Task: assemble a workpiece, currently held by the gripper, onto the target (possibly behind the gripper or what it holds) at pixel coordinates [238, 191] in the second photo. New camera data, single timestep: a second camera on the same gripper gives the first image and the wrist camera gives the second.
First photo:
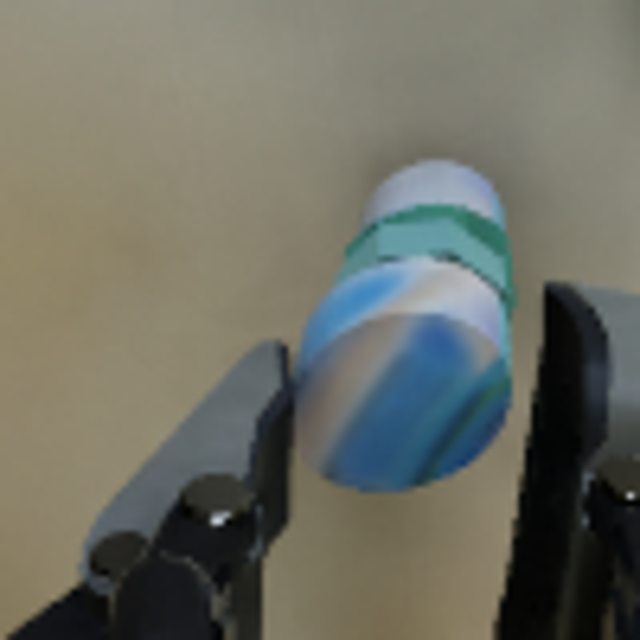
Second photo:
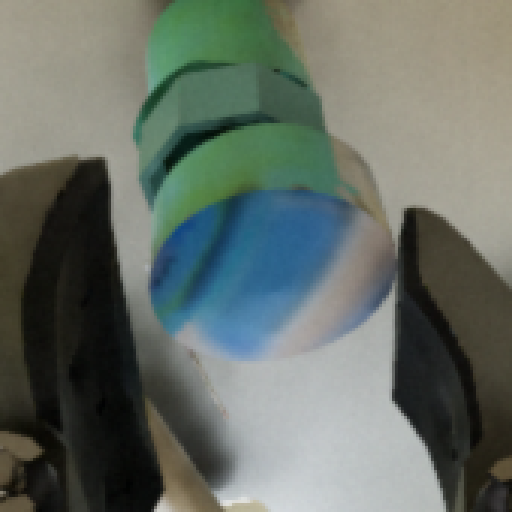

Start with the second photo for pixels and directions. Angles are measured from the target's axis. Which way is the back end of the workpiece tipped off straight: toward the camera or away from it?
The back end is tipped toward the camera.
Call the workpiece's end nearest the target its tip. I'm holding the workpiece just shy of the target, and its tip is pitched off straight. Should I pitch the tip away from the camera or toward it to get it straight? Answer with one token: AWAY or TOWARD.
TOWARD
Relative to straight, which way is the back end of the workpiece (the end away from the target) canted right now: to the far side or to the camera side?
Camera side
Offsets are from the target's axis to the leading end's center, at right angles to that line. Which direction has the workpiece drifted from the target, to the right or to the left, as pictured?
It has drifted to the right.
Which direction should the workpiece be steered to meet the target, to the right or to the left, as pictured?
It should be steered to the left.
